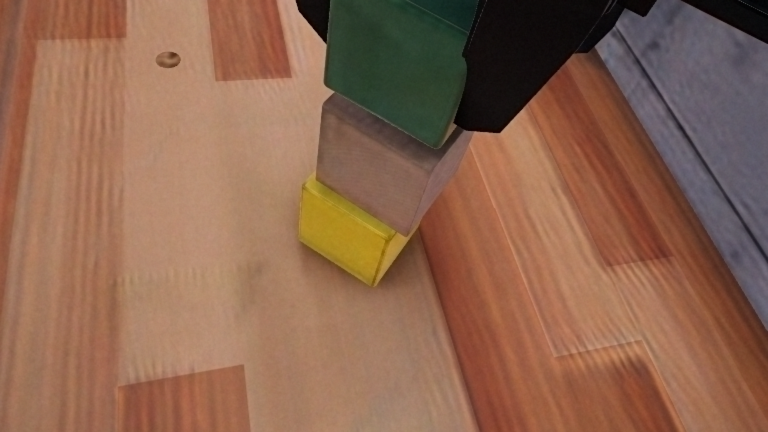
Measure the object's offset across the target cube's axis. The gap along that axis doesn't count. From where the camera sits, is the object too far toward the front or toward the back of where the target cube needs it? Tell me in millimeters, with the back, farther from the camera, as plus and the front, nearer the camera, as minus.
-2.4 mm
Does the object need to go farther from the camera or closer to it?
Farther from the camera, by 2.4 mm.
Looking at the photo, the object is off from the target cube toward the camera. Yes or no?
Yes
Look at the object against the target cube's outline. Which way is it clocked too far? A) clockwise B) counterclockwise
B
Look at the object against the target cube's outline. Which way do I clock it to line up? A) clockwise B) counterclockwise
A
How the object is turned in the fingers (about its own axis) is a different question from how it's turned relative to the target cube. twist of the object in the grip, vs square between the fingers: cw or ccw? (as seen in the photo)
ccw
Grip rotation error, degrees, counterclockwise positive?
+2°
